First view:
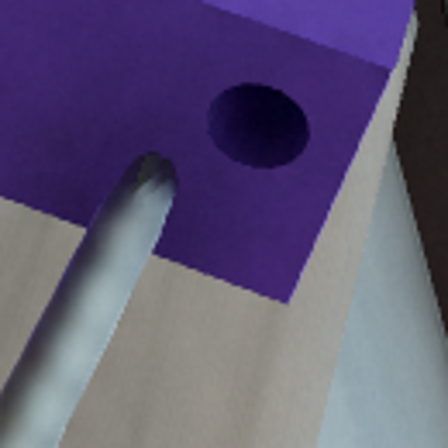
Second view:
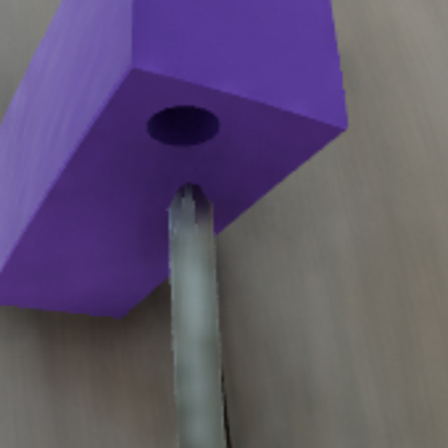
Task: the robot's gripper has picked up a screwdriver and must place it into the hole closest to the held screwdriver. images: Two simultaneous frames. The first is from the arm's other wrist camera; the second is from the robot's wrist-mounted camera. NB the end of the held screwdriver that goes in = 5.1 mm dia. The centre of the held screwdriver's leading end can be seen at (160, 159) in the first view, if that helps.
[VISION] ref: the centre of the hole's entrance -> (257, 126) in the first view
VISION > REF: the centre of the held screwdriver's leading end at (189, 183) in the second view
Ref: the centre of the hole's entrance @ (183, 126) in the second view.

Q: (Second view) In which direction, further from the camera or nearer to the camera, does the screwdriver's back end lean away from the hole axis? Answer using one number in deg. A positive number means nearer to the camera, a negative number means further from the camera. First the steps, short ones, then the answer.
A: Leading end at (189, 183)
30 mm back along its center line: (200, 432)
If it were straight, that would be at (197, 429)
The difference has a component of 3.9 px further from the camera
At about 1.92 px/mm, that's 3.9 / 1.92 = 2.0 mm
Its back end leans asin(2.0 / 30) = 4° that way, so its leading end points nearer to the camera
Answer: -4

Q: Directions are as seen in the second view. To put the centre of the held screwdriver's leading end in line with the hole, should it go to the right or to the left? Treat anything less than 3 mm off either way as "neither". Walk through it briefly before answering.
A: Leading end at (189, 183), hole at (183, 126)
Gap along the axis ≈ 3.4 mm
Pushed straight in, it lands at (188, 159)
Its miss has a component of 4.6 px to the right
Scale that way ≈ 8.64 px/mm
Offset = 4.6 / 8.64 = 0.5 mm
Answer: neither

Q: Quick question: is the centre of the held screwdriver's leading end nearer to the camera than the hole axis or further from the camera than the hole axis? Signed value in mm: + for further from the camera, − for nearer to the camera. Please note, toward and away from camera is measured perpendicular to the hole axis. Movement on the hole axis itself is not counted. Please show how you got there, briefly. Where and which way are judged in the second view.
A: The second view: leading end at (189, 183), hole at (183, 126)
The first view: leading end at (160, 159), hole at (257, 126)
Let g be the gap along the axis, d the offset away from the second view's camera, and s the offset to the right in the second view
s ≈ 0.5 mm
In the second view it looks 6.9 mm out along the axis: 0.82 g + 0.57 d = 6.9
In the first view it looks -6.3 mm across the axis (right is positive): -0.9 d + 0.43 s = -6.3
Solving: g = 3.4 mm, d = 7.2 mm
Answer: +7.2
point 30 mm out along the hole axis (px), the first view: (165, 378)
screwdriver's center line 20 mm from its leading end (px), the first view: (76, 322)
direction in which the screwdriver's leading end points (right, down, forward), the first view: [0.41, -0.61, 0.68]
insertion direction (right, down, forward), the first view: [0.35, -0.60, 0.72]
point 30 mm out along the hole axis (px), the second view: (190, 379)
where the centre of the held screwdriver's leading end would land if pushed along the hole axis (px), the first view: (171, 134)

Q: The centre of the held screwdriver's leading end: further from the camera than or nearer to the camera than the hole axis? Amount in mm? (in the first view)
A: 3.8 mm further

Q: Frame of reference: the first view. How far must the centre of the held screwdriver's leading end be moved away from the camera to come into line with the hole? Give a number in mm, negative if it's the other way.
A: -3.8

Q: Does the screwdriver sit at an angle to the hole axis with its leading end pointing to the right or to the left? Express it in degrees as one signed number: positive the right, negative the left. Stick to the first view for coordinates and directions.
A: +3
